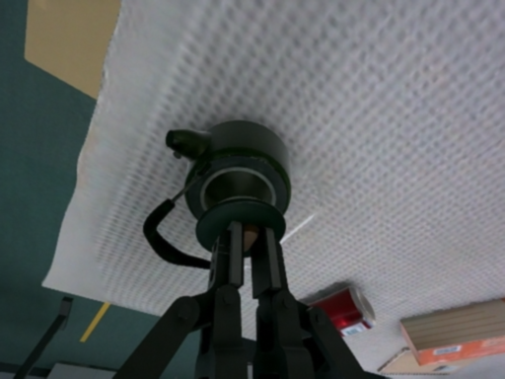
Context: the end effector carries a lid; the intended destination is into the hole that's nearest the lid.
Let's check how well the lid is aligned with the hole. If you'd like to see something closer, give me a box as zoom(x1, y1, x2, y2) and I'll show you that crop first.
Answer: zoom(170, 130, 320, 280)
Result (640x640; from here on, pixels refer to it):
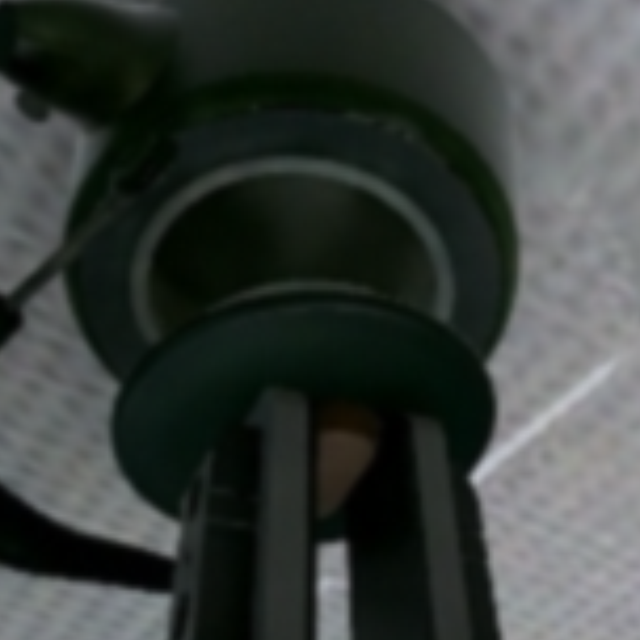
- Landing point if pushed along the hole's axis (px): [306, 318]
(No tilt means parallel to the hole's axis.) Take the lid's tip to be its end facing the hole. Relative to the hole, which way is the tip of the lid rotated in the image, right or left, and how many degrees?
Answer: Left, 5 degrees
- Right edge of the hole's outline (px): [438, 308]
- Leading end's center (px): [303, 379]
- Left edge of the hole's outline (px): [144, 293]
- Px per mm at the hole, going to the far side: 4.3
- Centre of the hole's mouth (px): [292, 301]
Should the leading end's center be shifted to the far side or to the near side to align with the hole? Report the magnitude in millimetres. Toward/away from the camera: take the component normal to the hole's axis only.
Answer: 3.9 mm to the near side
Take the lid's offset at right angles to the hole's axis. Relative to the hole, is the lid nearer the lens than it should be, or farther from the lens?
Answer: Farther
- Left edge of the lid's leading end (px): [163, 382]
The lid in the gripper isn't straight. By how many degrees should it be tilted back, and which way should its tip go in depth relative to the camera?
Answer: 6°, tip away from the camera
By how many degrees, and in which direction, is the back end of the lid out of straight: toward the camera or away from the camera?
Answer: 6°, away from the camera
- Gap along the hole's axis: 17.0 mm
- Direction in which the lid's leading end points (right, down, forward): [-0.10, -0.64, 0.76]
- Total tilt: 8°
